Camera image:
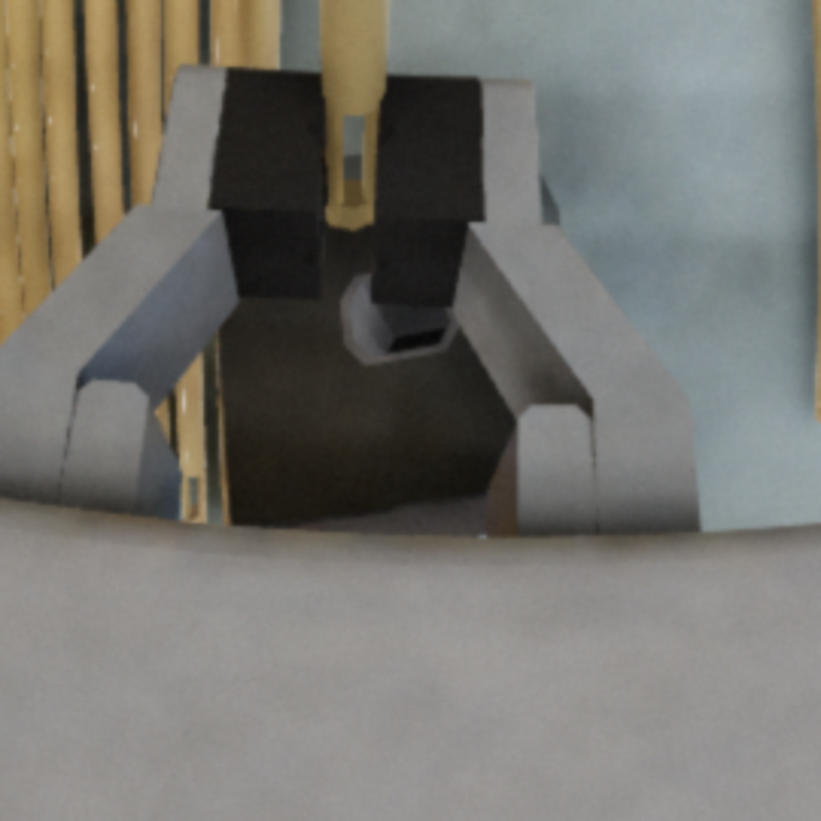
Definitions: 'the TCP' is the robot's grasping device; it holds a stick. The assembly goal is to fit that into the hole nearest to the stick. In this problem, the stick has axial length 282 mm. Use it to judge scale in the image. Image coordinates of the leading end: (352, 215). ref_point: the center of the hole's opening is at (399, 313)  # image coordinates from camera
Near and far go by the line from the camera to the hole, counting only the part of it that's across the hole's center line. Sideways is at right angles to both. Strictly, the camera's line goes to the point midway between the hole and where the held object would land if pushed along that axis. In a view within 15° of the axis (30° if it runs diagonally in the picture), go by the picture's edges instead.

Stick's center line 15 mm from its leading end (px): (353, 134)
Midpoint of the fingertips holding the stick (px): (355, 97)
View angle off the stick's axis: 32°
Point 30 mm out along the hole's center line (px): (340, 209)
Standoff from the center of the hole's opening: 15.4 mm
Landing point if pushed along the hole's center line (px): (380, 267)
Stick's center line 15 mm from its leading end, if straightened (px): (317, 153)

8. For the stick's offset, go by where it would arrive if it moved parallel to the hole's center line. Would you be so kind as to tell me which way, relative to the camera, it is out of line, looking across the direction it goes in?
Away from the camera

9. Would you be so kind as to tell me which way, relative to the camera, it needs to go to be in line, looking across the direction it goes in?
Toward the camera

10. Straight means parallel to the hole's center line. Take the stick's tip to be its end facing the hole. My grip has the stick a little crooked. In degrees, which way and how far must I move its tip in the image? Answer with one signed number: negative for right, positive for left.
-15°

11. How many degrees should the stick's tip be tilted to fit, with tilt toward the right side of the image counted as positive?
15°
